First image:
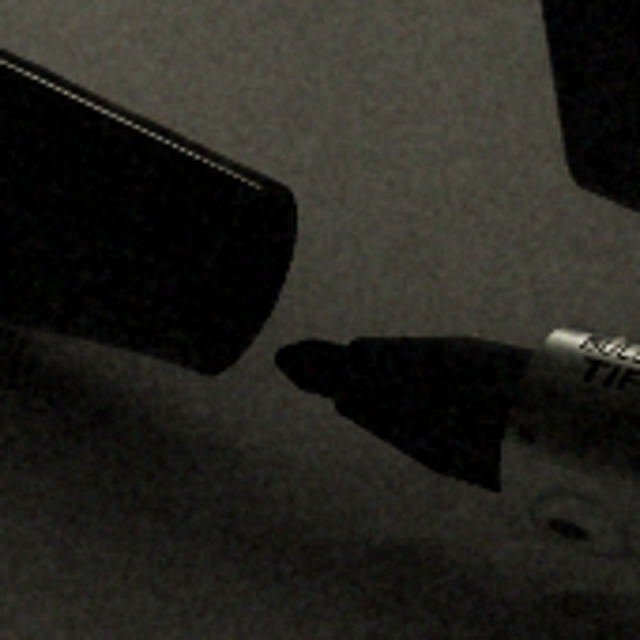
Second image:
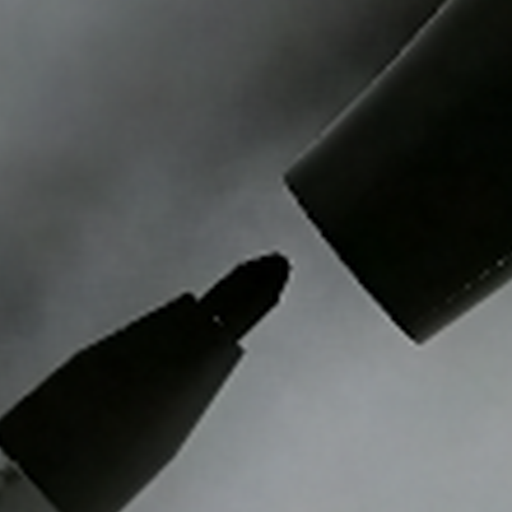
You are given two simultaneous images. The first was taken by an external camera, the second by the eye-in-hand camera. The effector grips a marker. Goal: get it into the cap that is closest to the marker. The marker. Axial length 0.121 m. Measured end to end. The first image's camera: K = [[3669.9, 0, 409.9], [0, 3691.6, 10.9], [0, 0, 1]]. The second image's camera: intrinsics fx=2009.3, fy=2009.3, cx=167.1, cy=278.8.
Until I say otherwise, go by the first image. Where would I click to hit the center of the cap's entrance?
(243, 280)
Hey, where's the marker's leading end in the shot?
(277, 355)
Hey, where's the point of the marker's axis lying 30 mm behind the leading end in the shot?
(629, 450)
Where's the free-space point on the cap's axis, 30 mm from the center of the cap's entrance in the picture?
(597, 433)
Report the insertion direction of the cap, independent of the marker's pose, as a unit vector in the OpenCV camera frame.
[-0.86, -0.34, 0.37]
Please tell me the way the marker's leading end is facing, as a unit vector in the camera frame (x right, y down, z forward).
[-0.85, -0.18, 0.49]
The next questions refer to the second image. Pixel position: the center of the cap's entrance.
(352, 258)
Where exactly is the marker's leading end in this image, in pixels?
(287, 257)
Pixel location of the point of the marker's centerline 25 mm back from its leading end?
(28, 494)
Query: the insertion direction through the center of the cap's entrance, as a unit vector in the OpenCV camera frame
[0.77, -0.62, -0.16]
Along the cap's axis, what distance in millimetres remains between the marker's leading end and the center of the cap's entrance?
3.9 mm
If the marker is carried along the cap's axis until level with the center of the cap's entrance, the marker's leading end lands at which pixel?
(329, 223)
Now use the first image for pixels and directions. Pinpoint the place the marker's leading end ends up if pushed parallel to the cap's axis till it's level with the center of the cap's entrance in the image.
(233, 336)
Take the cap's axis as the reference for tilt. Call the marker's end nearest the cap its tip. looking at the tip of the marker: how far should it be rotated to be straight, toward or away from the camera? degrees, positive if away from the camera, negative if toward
-9°
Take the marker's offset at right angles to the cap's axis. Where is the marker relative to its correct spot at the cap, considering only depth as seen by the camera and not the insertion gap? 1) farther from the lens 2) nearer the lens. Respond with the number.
1
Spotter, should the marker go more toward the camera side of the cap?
Yes
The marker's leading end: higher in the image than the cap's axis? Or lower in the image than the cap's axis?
Lower
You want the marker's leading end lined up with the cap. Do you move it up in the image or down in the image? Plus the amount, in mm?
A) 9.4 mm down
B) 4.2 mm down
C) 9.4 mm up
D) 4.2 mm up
D
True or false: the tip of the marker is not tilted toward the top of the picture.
True
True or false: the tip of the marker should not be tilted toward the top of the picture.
False
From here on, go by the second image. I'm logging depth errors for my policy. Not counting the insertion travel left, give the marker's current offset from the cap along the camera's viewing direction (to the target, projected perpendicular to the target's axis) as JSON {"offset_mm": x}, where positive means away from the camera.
{"offset_mm": 3.8}
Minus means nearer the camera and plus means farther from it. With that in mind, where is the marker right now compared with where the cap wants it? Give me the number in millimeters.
+3.8 mm
